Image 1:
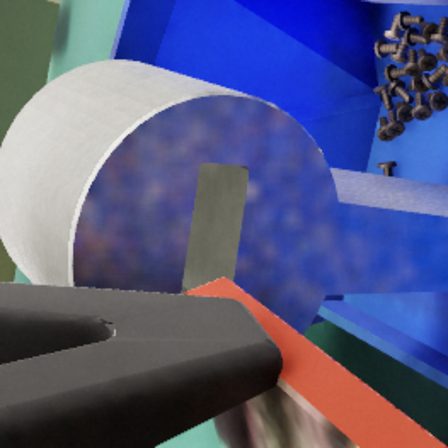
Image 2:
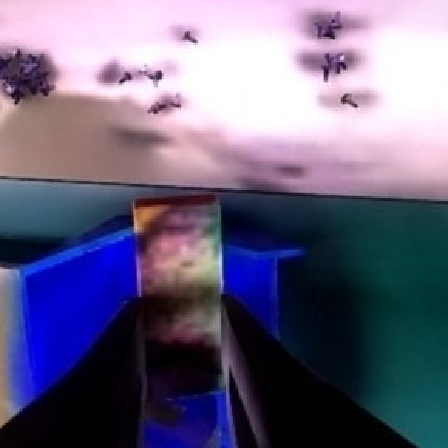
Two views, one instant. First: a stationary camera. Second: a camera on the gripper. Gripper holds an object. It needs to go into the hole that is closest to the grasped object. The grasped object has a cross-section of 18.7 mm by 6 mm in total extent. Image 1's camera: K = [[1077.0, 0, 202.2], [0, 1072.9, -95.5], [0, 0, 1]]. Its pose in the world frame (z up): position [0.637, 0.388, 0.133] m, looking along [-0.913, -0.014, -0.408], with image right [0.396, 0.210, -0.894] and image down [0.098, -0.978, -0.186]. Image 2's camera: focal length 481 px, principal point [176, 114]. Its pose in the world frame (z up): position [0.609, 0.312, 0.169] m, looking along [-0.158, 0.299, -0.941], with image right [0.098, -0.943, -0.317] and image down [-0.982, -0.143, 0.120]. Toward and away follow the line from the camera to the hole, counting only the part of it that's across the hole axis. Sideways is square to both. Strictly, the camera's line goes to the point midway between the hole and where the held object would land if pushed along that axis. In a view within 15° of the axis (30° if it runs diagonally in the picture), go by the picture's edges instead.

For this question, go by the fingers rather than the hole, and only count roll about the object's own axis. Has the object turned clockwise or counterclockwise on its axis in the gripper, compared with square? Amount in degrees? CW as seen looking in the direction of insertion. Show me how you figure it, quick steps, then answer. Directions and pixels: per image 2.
Across its leading end, its midline runs from [145, 394] to [223, 384]
Square in the fingers, that would run from [145, 391] to [224, 387]
So it's rolled about 6° counterclockwise
=> counterclockwise, 6°
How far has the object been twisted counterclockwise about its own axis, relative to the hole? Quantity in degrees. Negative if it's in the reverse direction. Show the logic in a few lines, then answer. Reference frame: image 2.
Across its leading end, its midline runs from [145, 394] to [223, 384]
Matched to the hole, that would run from [147, 382] to [223, 397]
So it's rolled about 24° counterclockwise
=> 24
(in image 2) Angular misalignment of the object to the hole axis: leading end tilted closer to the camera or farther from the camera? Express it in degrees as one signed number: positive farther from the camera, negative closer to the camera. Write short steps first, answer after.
Leading end at [184, 389]
30 mm back along its center line: [179, 272]
If it were straight, that would be at [182, 268]
The difference has a component of 4.0 px closer to the camera
At about 1.96 px/mm, that's 4.0 / 1.96 = 2.0 mm
Its rear end leans asin(2.0 / 30) = 4° that way, so its leading end points farther from the camera
=> 4
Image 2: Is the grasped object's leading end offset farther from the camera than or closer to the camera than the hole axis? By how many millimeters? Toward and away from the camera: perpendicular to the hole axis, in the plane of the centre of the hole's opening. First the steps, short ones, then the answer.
Image 2: leading end at [184, 389], hole at [143, 408]
Image 1: leading end at [221, 357], hole at [214, 243]
Let g be the gap along the axis, d the offset away from image 2's camera, and s the offset to the right in image 2
s ≈ 10.1 mm
In image 2 it looks 3.2 mm out along the axis: 0.79 g + 0.62 d - 0.03 s = 3.2
In image 1 it looks 10.7 mm across the axis (down is positive): -0.7 d + 0.71 s = 10.7
Solving: g = 8.4 mm, d = -5.0 mm
=> closer, 5.0 mm
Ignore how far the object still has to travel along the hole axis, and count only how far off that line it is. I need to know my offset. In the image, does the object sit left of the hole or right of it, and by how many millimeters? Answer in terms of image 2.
Right of it, 10.1 mm
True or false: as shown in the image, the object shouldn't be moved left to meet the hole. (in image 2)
False
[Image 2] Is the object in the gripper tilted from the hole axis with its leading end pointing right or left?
right
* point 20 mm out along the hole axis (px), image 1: [292, 291]
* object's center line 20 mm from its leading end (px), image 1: [295, 429]
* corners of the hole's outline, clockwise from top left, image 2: [112, 391], [185, 406], [176, 427], [100, 410]
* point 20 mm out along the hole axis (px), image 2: [141, 332]
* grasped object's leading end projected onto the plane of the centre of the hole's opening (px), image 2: [185, 421]
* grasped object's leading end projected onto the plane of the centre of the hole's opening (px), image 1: [192, 333]
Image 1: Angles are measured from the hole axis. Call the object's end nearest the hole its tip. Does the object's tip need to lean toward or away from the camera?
It needs to lean toward the camera.
